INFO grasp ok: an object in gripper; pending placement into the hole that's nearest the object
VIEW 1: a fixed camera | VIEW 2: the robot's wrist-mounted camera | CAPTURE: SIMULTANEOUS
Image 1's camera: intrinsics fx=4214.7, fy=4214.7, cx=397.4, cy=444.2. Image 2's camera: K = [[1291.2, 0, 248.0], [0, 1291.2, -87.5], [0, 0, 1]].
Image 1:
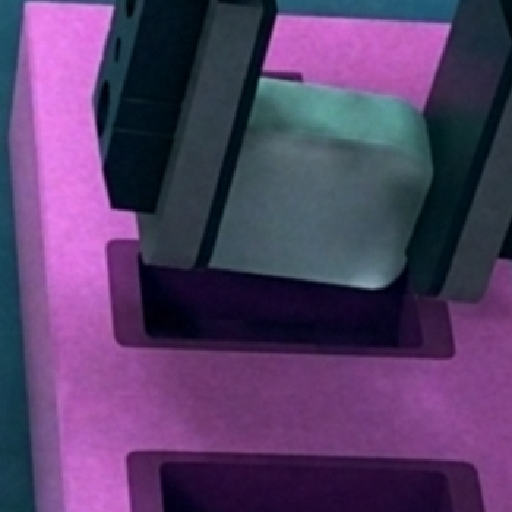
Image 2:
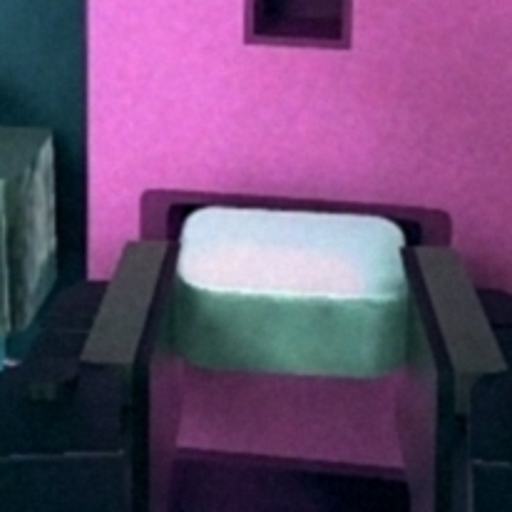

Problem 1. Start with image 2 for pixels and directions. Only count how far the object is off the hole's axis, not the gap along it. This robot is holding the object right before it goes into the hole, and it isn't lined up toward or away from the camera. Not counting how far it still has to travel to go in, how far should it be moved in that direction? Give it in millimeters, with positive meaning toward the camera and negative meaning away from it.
-4 mm

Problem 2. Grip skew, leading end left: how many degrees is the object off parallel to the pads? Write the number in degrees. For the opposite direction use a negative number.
-1

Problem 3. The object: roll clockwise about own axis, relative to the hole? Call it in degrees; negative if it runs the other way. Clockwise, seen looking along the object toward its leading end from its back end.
1

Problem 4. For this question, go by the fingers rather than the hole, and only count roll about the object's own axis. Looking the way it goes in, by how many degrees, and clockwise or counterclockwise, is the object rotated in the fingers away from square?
It's rotated 2° clockwise away from square.

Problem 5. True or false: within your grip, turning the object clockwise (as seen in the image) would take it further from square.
True

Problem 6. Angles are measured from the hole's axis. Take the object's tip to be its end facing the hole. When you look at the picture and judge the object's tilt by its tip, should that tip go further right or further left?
The tip should go further right.

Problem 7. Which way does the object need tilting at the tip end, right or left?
Right

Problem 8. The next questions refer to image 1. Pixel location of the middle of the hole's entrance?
[279, 298]

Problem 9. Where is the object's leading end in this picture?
[283, 250]

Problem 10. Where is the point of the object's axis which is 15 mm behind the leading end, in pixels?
[313, 153]

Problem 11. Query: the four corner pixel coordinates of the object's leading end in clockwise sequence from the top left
[173, 209], [385, 238], [393, 291], [177, 263]

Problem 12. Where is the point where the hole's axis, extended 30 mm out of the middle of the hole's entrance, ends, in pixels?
[315, 98]

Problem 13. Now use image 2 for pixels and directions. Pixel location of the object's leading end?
[292, 247]

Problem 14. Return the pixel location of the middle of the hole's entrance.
[291, 268]

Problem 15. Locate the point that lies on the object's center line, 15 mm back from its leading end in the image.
[290, 303]

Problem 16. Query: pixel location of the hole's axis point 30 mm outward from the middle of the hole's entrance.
[261, 390]

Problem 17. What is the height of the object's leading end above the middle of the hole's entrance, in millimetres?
4

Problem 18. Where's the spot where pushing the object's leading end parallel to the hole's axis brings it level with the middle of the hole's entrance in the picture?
[295, 236]

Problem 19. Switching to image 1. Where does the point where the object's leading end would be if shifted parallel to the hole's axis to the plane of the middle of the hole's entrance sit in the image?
[279, 273]
